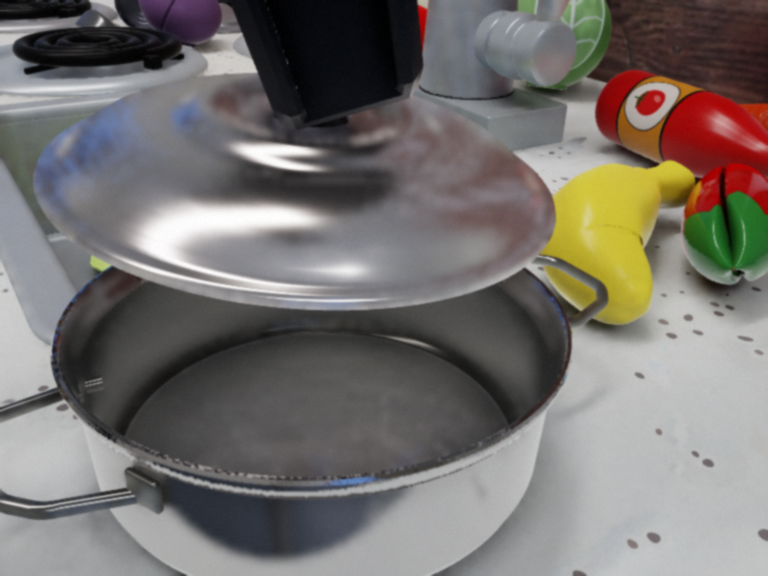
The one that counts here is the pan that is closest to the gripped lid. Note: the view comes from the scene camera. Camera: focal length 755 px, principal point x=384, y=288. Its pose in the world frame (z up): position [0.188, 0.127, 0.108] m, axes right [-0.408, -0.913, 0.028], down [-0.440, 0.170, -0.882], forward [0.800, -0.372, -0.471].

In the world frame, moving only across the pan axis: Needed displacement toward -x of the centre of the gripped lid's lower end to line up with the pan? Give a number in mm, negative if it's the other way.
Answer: 12

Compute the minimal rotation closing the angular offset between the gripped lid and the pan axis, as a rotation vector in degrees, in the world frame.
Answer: [-3, 5, 0]

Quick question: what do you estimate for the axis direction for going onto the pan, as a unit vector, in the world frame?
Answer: [0.00, 0.00, -1.00]

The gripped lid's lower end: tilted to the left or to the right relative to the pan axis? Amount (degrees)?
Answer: left, 5 degrees

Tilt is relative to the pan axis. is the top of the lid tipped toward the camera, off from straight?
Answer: yes

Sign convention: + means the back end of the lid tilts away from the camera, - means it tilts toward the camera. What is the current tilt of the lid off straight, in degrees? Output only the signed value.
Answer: -3

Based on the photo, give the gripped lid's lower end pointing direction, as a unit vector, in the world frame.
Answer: [0.08, 0.06, -0.99]

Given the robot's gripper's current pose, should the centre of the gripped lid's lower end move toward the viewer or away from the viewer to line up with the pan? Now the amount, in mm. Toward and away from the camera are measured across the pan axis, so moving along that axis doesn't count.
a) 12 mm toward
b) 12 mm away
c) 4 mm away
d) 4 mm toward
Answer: a

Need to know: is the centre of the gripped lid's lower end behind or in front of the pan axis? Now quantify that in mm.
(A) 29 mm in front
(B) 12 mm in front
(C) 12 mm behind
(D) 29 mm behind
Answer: C
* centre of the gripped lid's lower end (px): x=306, y=175
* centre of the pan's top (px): x=319, y=308
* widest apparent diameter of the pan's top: 521 px
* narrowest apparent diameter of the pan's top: 270 px
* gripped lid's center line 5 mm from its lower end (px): x=307, y=152
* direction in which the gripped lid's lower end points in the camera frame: [-0.12, 0.85, 0.51]
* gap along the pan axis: 23 mm
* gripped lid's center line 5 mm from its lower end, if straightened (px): x=305, y=151
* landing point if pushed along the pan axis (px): x=308, y=279
